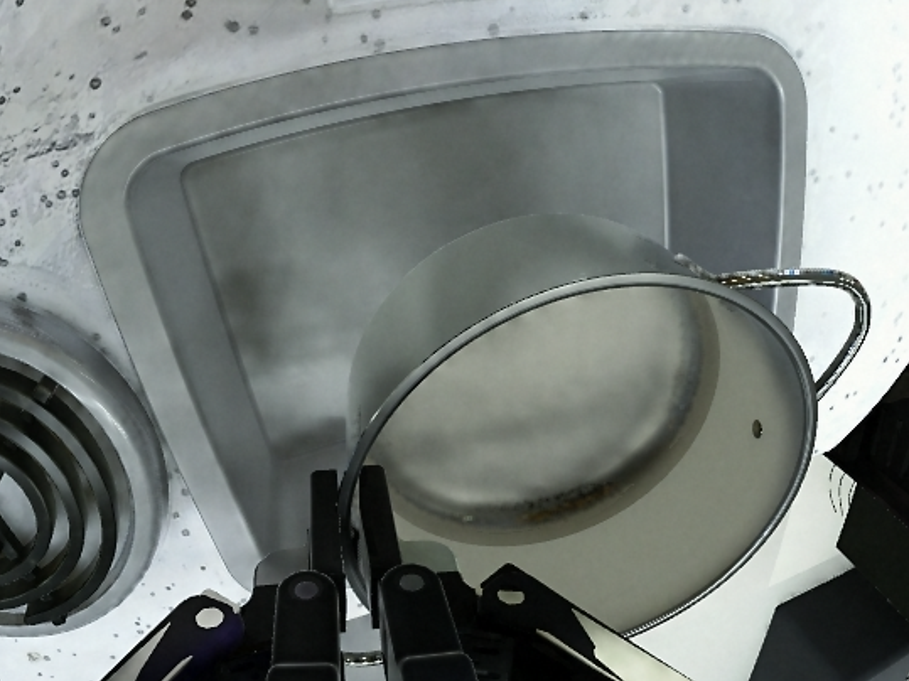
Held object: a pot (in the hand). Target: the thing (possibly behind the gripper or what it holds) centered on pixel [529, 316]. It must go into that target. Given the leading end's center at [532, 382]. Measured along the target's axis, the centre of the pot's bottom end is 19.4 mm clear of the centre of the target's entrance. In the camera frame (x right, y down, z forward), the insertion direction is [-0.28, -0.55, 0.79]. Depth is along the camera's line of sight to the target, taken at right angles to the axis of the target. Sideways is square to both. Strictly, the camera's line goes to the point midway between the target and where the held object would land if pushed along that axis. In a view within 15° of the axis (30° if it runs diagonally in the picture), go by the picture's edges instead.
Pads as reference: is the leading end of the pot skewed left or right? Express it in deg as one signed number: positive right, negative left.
0

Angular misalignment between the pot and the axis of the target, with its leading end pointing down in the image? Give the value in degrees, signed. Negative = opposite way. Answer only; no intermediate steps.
-9

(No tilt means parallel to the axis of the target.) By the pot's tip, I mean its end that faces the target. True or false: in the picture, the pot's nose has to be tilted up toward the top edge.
False

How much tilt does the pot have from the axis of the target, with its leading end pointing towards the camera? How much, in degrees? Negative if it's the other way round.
0

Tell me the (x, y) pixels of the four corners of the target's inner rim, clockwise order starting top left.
[115, 171], [783, 68], [761, 425], [273, 582]

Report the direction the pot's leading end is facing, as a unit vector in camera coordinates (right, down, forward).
[-0.17, -0.65, 0.74]

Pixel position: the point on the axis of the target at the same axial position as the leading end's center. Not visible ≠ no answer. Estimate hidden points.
[553, 337]

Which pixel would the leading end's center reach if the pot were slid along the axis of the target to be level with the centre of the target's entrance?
[510, 358]
